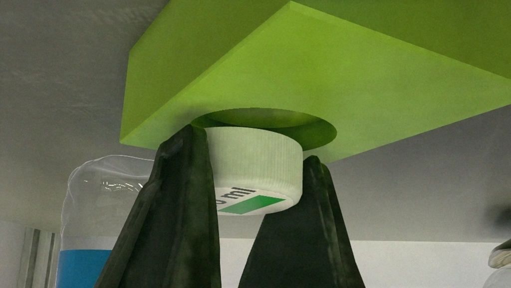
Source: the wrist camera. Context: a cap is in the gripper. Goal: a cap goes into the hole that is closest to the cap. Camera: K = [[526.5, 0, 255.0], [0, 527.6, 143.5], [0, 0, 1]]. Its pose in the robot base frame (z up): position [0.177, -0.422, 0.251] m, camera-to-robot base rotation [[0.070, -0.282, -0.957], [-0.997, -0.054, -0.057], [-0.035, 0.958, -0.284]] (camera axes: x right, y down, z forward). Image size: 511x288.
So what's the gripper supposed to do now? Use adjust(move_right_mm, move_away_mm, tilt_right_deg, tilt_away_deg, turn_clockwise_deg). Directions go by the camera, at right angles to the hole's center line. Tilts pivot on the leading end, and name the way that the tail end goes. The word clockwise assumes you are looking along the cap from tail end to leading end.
adjust(6.6, 0.1, -1, 3, 0)
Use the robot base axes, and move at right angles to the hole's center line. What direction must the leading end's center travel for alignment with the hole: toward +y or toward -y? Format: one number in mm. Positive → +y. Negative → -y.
-6.6
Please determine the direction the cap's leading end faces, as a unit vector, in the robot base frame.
[-0.05, 0.02, -1.00]
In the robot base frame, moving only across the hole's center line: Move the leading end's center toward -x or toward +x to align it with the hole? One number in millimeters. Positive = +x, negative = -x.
0.2
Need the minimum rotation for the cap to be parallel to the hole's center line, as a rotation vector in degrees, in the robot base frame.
[-1, -3, 0]
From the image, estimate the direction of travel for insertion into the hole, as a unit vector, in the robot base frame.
[0.00, 0.00, -1.00]
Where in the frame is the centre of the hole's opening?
x=262, y=133
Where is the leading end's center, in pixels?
x=233, y=151
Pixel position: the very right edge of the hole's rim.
x=336, y=136
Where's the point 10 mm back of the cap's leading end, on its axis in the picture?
x=232, y=192
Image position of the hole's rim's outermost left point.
x=187, y=130
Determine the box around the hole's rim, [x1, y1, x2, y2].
[188, 107, 336, 153]
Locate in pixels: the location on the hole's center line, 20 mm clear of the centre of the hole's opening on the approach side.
x=259, y=217
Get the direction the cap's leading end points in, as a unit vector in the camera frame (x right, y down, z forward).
[0.01, -0.94, 0.33]
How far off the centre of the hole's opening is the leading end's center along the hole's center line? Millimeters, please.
4.8 mm
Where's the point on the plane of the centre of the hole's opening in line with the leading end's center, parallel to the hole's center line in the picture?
x=234, y=132
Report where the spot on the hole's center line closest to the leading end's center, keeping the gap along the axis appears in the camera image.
x=261, y=153
